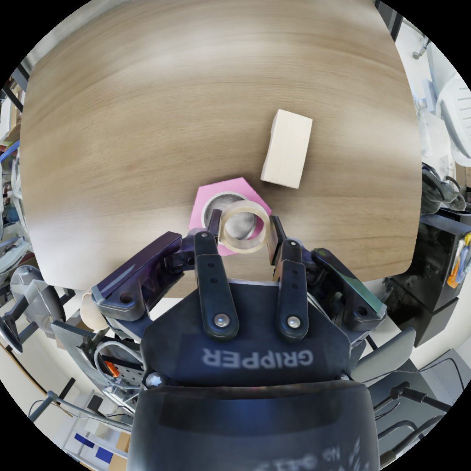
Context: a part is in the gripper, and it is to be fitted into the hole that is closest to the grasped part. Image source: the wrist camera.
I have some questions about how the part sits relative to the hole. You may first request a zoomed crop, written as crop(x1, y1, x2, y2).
crop(190, 150, 340, 300)
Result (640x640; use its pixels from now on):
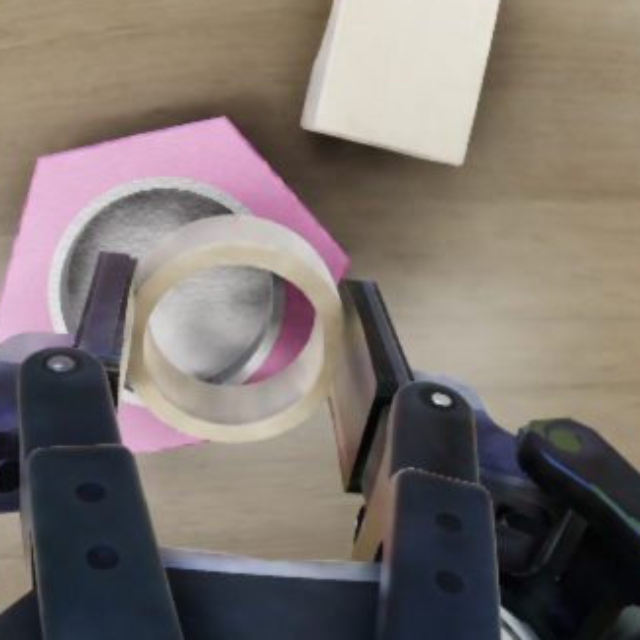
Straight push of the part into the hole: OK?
No. Tilt the part's back end 12 deg toward the top of the picture, pivoting on its leading end. Move the part 13 mm left and 2 mm toward the top of the picture. Then guide it straight in.
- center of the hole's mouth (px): [165, 296]
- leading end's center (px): [232, 313]
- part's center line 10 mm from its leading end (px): [233, 337]
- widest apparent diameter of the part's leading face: 209 px
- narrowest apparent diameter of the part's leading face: 188 px
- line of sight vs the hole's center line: 13 deg
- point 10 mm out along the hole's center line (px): [161, 307]
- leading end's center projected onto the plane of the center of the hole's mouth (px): [232, 307]
